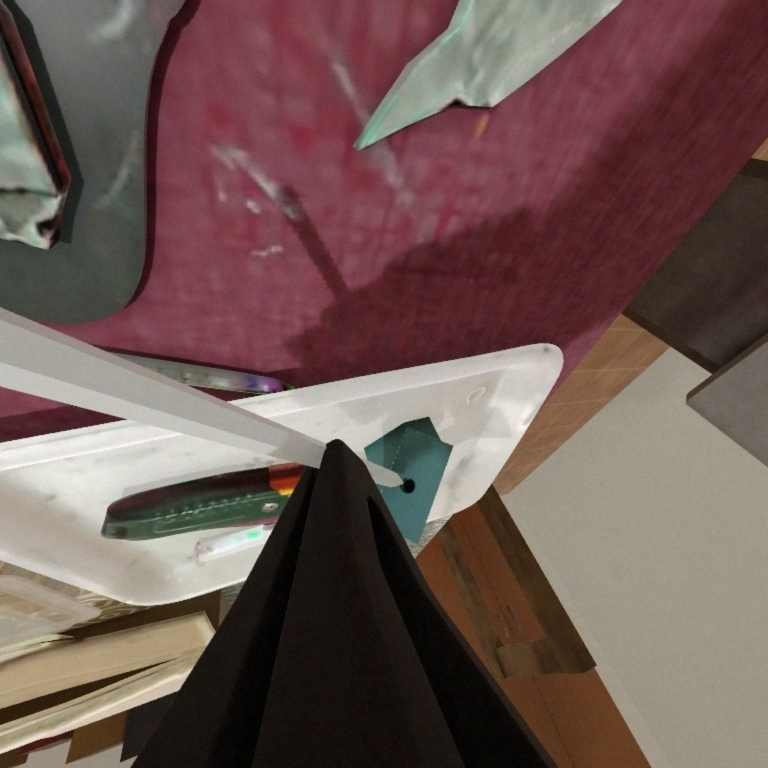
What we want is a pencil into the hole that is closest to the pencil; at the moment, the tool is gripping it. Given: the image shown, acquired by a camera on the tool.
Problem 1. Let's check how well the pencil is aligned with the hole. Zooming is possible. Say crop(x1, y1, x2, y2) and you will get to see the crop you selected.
crop(350, 420, 450, 520)
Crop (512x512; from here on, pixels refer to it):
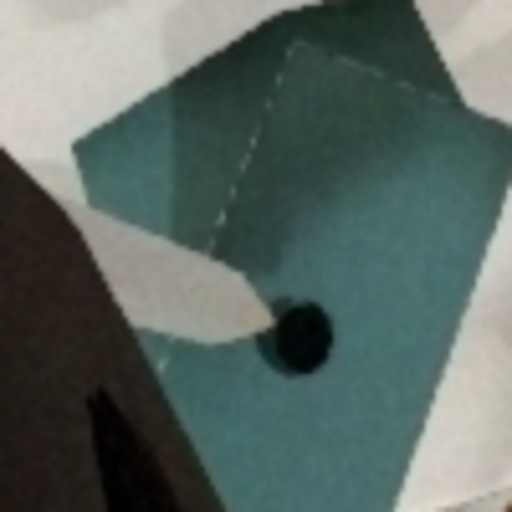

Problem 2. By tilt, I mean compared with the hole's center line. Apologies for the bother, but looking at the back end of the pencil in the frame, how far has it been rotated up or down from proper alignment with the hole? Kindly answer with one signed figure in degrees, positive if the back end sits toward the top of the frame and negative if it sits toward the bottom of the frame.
+4°

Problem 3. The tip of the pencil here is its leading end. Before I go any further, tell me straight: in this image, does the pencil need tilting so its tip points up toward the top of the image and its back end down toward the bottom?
Yes

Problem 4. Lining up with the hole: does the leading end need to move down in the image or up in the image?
Down
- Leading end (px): (267, 320)
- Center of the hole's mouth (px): (294, 335)
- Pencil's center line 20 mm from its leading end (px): (193, 295)
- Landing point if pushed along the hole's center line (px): (270, 321)
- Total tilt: 12 degrees
